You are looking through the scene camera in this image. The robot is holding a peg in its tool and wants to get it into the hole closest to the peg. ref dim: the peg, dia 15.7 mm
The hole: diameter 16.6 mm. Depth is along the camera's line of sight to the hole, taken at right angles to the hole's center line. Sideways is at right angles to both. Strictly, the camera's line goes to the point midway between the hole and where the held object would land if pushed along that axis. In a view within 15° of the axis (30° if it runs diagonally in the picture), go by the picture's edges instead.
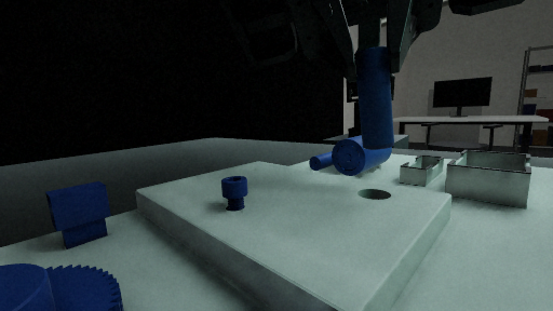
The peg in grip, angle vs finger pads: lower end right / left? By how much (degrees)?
left, 1°

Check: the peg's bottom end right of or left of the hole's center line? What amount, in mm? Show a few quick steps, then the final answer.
Lower end at [378, 146], hole at [373, 193]
Gap along the axis ≈ 24.7 mm
Pushed straight in, it lands at [376, 190]
Its miss has a component of 3.1 px right
Scale that way ≈ 1.99 px/mm
Offset = 3.1 / 1.99 = 1.6 mm
So: right, 1.6 mm

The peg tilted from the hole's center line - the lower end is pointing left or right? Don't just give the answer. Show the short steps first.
Lower end at [378, 146]
30 mm back along its center line: [373, 89]
If it were straight, that would be at [380, 88]
The difference has a component of 6.5 px left
At about 2.11 px/mm, that's 6.5 / 2.11 = 3.1 mm
Its back end leans asin(3.1 / 30) = 6° that way, so its lower end points right
So: right

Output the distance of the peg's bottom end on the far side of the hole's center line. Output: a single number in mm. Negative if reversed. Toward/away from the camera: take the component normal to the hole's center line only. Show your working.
Lower end at [378, 146], hole at [373, 193]
Gap along the axis ≈ 24.7 mm
Pushed straight in, it lands at [376, 190]
Its miss has a component of 3.3 px away from the camera
Scale that way ≈ 0.58 px/mm
Offset = 3.3 / 0.58 = 5.7 mm
So: 5.7

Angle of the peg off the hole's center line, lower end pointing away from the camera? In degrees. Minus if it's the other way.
3
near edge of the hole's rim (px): [373, 199]
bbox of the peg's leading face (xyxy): [362, 143, 394, 149]
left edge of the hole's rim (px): [357, 192]
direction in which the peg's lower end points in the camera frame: [0.16, 0.97, 0.20]
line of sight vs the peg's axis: 78°
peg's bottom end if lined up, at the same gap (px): [375, 148]
